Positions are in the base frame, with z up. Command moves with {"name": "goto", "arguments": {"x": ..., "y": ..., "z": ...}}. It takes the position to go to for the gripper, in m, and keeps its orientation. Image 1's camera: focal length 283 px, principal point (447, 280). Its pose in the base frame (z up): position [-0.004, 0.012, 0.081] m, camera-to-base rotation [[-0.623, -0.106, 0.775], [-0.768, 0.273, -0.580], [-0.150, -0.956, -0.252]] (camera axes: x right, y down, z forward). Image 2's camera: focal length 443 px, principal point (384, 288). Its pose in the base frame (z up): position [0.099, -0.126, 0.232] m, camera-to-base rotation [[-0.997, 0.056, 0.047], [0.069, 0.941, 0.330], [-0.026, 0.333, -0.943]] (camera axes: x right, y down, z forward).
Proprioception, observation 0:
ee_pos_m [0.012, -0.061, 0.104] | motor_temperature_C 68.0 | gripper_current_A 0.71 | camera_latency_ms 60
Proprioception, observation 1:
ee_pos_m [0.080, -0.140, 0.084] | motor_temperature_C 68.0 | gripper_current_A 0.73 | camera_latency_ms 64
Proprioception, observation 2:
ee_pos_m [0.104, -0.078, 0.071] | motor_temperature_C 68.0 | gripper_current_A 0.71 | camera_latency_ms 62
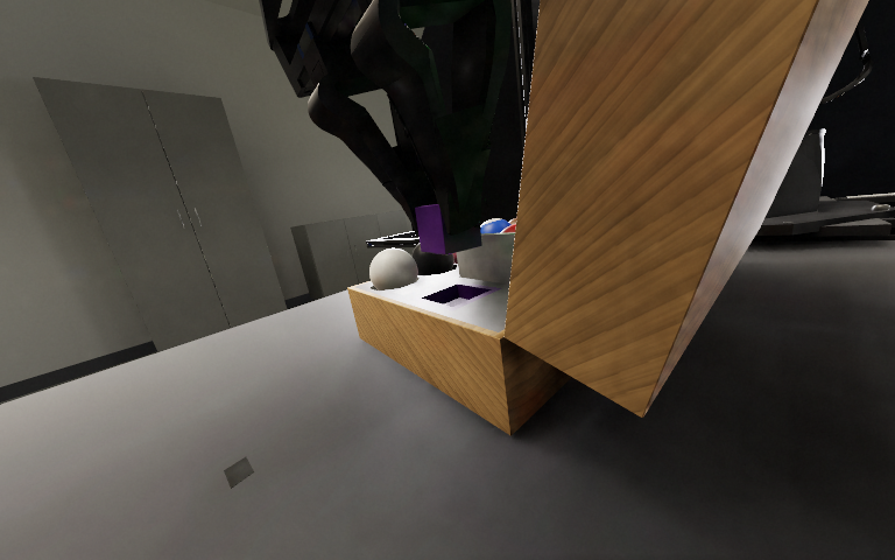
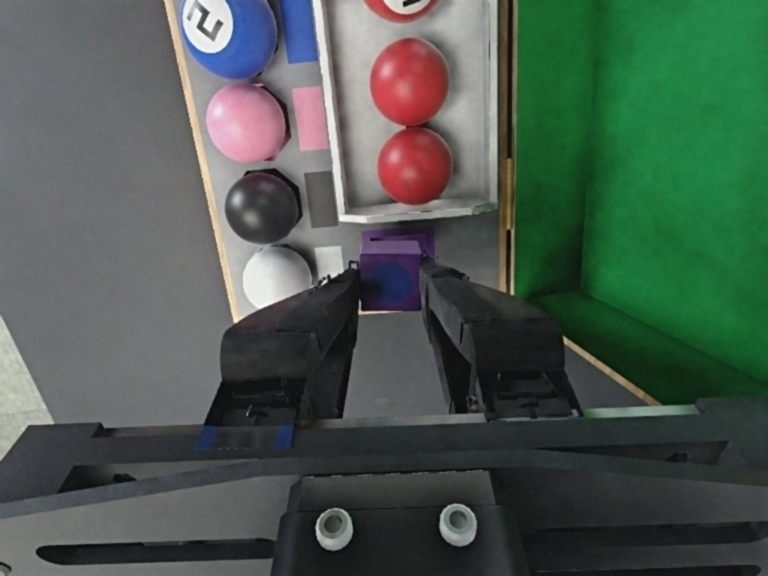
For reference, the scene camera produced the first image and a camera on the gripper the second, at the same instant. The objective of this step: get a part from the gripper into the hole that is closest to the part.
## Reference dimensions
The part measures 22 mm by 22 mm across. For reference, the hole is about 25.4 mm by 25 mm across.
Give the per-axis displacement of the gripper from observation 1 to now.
[0.024, 0.062, -0.013]
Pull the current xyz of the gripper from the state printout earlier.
[0.104, -0.078, 0.071]
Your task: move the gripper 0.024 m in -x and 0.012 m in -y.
{"name": "goto", "arguments": {"x": 0.080, "y": -0.090, "z": 0.071}}
